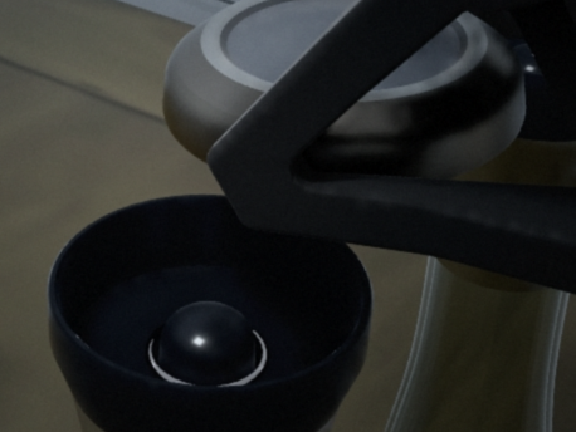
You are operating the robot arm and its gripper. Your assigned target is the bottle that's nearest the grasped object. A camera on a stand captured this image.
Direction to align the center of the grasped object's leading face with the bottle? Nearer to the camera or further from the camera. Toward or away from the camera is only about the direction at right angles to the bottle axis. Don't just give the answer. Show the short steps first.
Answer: Bottom at (341, 102), bottle at (210, 282)
Gap along the axis ≈ 30.4 mm
Pushed straight on, it lands at (328, 240)
Its miss has a component of 50.1 px further from the camera
Scale that way ≈ 3.15 px/mm
Offset = 50.1 / 3.15 = 15.9 mm
Answer: Nearer
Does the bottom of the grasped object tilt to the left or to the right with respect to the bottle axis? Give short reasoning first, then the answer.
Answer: Bottom at (341, 102)
10 mm back along its center line: (341, 51)
If it were straight, that would be at (346, 52)
The difference has a component of 4.2 px to the left
At about 5.74 px/mm, that's 4.2 / 5.74 = 0.7 mm
Its tail end leans asin(0.7 / 10) = 4° that way, so its bottom points to the right
Answer: Right
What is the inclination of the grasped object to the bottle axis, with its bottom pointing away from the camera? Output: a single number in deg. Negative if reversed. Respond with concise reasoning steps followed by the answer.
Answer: If it were straight, the grasped object would be seen about 61° from end-on
It's seen about 63° from end-on
Its tail end leans 63 - 61 = 2° further from the camera, so its bottom points nearer to the camera
Answer: -2
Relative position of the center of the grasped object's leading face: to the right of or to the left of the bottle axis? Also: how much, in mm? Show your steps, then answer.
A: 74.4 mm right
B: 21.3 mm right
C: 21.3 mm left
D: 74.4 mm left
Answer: Bottom at (341, 102), bottle at (210, 282)
Gap along the axis ≈ 30.4 mm
Pushed straight on, it lands at (328, 240)
Its miss has a component of 114.7 px to the right
Scale that way ≈ 5.38 px/mm
Offset = 114.7 / 5.38 = 21.3 mm
Answer: B
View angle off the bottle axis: 53°
